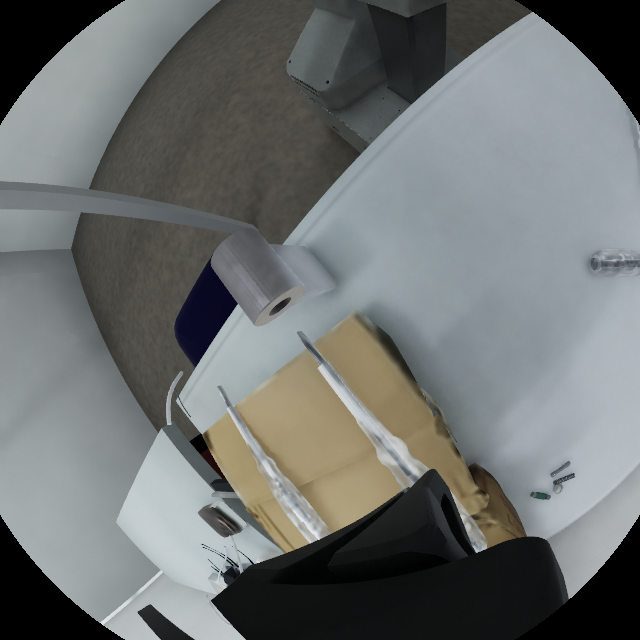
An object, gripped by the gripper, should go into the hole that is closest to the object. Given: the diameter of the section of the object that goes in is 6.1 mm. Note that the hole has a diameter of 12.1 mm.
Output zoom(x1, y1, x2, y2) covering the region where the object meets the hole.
zoom(250, 280, 370, 400)
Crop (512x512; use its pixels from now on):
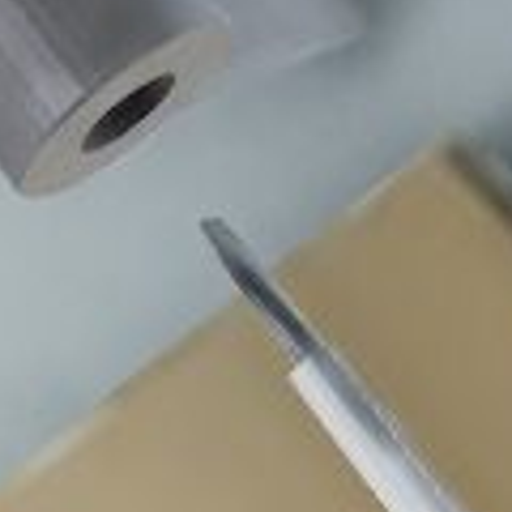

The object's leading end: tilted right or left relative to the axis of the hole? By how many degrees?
Right, 2 deg

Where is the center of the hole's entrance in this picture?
(128, 113)

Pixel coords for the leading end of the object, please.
(209, 220)

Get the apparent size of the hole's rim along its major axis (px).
121 px

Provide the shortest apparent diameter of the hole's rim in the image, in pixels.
29 px

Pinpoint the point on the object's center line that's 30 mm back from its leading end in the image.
(397, 467)

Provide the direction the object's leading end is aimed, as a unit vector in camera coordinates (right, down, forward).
[-0.60, -0.77, 0.23]

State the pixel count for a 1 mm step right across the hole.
10.0

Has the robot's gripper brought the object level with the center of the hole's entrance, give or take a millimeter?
No

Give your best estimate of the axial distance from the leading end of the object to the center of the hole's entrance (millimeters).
13.6 mm

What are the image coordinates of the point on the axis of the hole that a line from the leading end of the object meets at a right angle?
(213, 217)

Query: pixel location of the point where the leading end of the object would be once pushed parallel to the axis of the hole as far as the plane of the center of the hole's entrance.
(124, 116)
